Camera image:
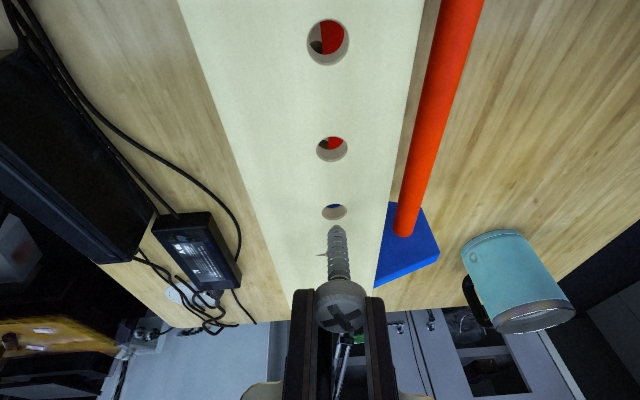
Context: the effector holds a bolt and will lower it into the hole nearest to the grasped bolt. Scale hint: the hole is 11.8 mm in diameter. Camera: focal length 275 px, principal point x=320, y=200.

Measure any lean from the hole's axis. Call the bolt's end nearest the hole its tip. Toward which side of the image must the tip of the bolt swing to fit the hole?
Left

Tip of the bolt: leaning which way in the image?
Right

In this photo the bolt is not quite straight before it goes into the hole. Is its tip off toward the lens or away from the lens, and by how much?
Away from the lens, 17°

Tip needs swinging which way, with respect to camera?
Toward the camera.
